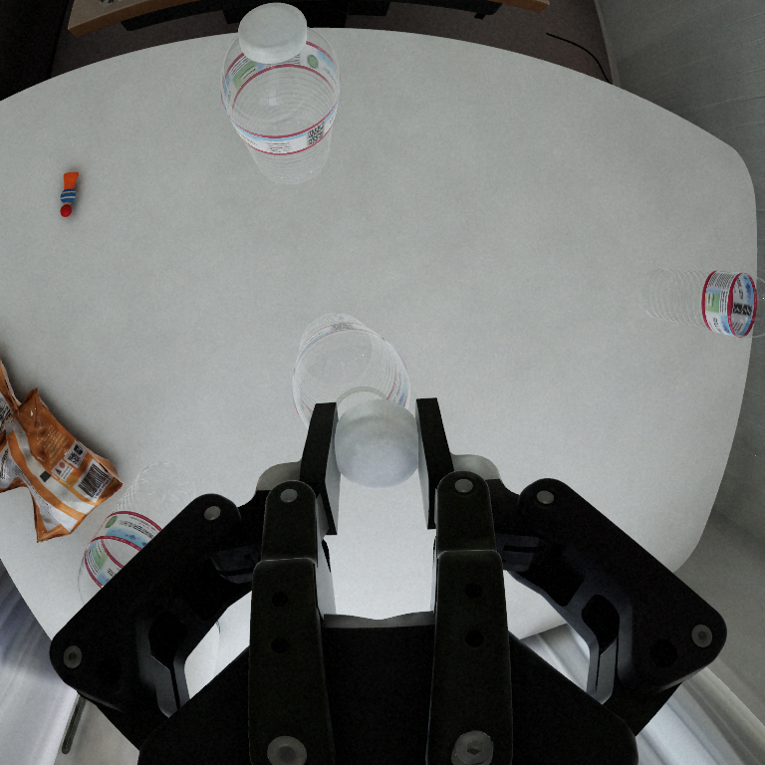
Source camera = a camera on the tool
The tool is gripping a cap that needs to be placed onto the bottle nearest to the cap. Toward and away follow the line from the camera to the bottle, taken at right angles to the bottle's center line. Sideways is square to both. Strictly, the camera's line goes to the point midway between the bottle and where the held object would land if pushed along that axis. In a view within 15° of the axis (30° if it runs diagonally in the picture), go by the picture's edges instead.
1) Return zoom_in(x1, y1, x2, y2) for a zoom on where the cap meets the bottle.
zoom_in(250, 320, 440, 510)
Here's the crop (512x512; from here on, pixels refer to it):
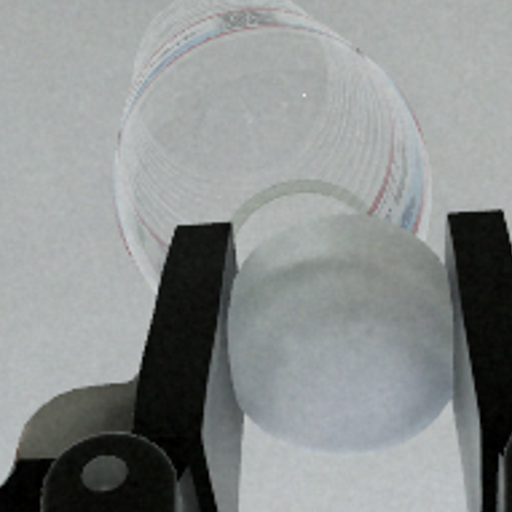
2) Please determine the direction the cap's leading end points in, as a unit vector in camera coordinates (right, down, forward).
[-0.01, -0.36, 0.93]
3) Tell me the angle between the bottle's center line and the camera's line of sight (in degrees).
23.3 degrees
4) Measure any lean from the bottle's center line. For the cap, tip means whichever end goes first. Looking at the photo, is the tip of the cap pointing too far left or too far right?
It's pointing too far right.
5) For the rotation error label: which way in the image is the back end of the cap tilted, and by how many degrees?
Left, 11.8°
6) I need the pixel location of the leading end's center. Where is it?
(342, 317)
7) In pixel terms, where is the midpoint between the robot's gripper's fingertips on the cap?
(340, 280)
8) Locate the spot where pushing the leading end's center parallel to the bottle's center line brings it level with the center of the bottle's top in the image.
(308, 241)
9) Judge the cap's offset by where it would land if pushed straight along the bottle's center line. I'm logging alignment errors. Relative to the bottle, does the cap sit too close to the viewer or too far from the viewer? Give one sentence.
It sits too close to the viewer.
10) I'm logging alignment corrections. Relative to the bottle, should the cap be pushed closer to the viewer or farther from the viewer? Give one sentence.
It should be pushed farther from the viewer.
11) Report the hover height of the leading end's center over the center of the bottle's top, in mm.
28.5 mm
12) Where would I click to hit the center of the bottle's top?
(312, 287)
